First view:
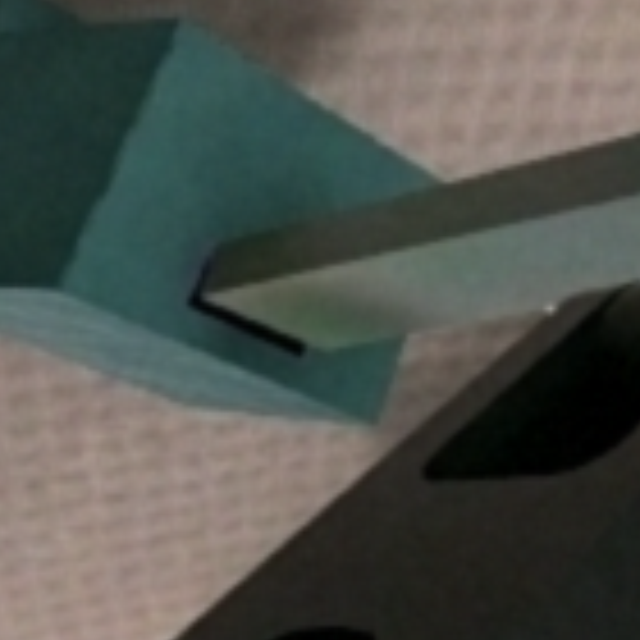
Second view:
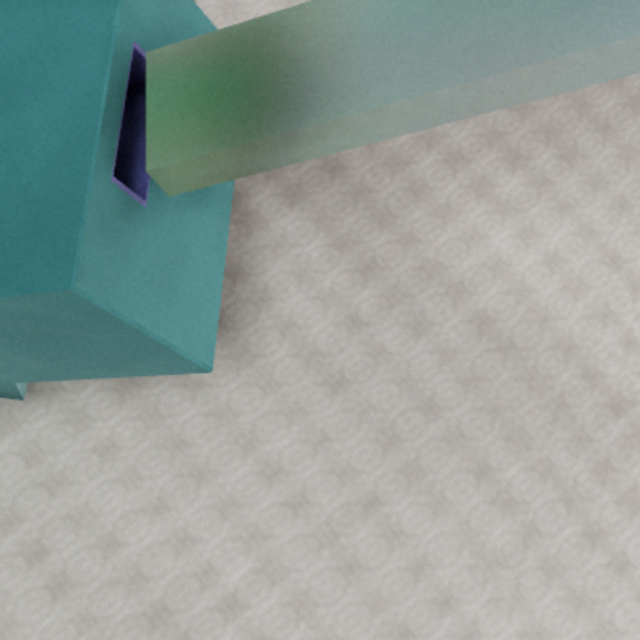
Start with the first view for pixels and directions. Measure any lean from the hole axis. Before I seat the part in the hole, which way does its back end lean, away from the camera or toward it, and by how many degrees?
Toward the camera, by 8 degrees.
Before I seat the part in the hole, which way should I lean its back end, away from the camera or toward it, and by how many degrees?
Away from the camera, by 8 degrees.
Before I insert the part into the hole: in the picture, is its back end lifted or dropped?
Lifted
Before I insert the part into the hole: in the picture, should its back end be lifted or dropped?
Dropped
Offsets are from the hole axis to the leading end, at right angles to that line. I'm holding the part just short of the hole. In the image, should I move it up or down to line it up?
down
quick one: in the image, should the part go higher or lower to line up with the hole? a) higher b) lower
b
